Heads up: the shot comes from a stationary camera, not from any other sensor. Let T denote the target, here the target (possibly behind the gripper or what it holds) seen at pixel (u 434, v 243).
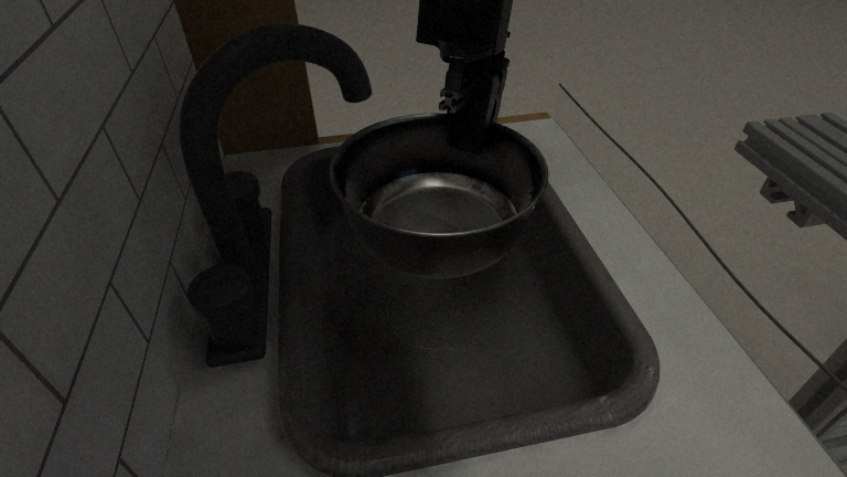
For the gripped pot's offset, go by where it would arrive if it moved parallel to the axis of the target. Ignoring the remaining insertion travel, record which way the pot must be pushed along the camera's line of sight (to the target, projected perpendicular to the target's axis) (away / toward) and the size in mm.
Toward, 12.5 mm

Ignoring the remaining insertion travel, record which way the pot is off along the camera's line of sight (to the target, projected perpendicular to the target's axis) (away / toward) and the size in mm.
Away, 12.5 mm

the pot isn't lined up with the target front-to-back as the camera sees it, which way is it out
back, away from the camera

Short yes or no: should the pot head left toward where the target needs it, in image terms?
Yes

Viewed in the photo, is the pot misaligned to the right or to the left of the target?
Right

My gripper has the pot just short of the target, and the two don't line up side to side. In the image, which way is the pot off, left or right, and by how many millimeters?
Right, 1.7 mm
